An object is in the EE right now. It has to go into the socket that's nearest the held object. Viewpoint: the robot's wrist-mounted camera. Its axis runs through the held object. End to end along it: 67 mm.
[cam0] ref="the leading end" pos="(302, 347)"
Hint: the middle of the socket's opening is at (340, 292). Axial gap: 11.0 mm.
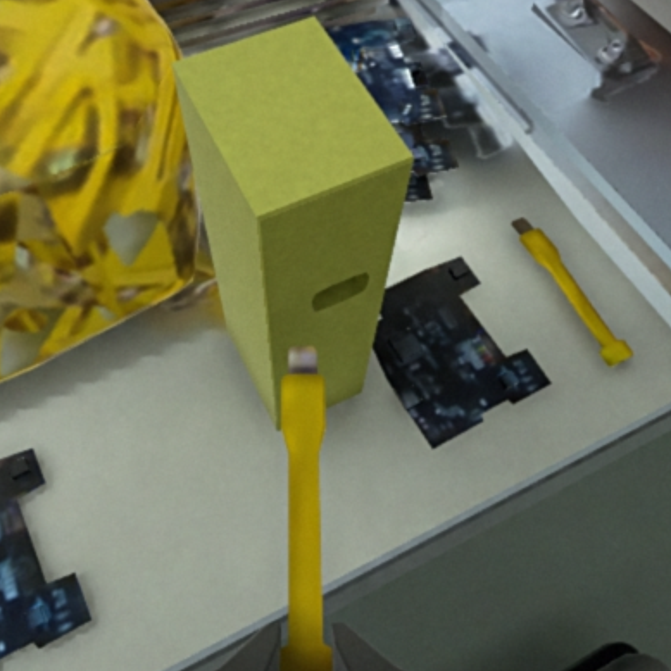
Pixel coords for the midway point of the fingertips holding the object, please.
(306, 655)
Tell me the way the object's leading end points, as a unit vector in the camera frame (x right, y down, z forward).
[-0.02, -0.89, 0.45]
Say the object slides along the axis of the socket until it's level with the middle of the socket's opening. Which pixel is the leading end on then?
(281, 308)
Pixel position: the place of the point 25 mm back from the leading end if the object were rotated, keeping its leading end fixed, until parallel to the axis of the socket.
(355, 446)
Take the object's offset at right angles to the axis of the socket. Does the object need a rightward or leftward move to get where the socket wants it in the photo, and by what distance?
Rightward, 13.8 mm
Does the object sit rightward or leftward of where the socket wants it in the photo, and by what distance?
Leftward, 13.8 mm
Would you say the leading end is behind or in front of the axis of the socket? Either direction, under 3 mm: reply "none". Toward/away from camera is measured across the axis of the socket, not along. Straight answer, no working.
In front
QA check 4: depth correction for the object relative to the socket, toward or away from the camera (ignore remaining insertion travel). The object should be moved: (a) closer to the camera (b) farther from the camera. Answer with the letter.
b
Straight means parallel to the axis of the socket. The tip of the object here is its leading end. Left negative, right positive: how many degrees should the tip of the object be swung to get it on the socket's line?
-25°
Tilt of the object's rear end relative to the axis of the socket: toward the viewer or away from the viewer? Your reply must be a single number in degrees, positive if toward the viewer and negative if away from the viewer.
6
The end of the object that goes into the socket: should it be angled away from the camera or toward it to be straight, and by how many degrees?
Toward the camera, 6°
